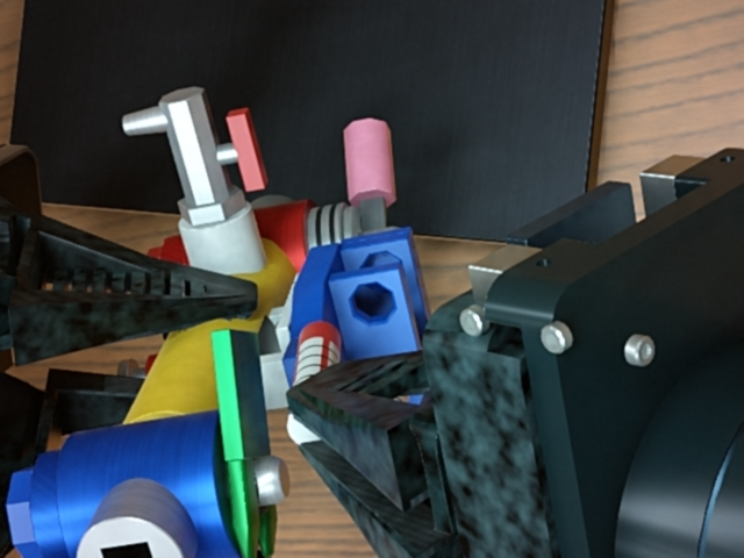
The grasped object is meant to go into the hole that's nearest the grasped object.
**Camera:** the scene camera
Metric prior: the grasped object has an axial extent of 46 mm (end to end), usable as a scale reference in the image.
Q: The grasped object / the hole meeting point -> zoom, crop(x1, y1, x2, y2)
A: crop(220, 250, 460, 490)
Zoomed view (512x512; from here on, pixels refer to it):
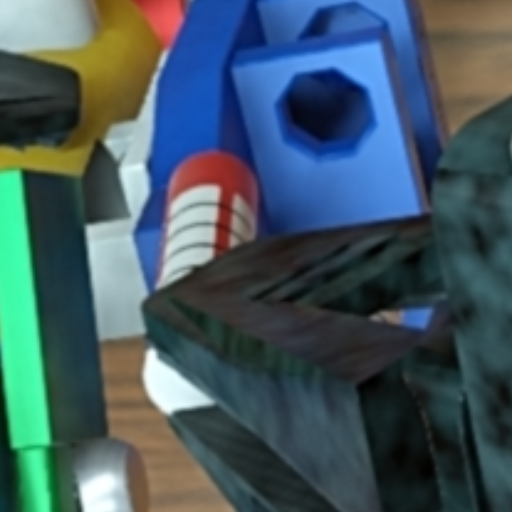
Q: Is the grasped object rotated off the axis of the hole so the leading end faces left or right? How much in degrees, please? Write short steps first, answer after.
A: Leading end at [214, 181]
10 mm back along its center line: [210, 220]
If it were straight, that would be at [200, 221]
The difference has a component of 9.5 px right
At about 10.08 px/mm, that's 9.5 / 10.08 = 0.9 mm
Its rear end leans asin(0.9 / 10) = 5° that way, so its leading end points left
Answer: Left, 5°
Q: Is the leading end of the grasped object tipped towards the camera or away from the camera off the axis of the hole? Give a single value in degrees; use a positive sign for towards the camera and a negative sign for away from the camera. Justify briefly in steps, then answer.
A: If it were straight, the grasped object would be seen about 25° from end-on
It's seen about 23° from end-on
Its rear end leans 25 - 23 = 2° towards the camera, so its leading end points away from the camera
Answer: -2
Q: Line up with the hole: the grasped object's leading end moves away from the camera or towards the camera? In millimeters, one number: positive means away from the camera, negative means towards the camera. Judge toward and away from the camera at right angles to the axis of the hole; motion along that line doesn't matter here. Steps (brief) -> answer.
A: Leading end at [214, 181], hole at [325, 114]
Gap along the axis ≈ 31.6 mm
Pushed straight in, it lands at [256, 65]
Its miss has a component of 24.6 px towards the camera
Scale that way ≈ 8.36 px/mm
Offset = 24.6 / 8.36 = 2.9 mm
Answer: +2.9
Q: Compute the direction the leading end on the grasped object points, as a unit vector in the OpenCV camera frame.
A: [0.01, -0.35, 0.94]
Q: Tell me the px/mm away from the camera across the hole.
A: 8.3
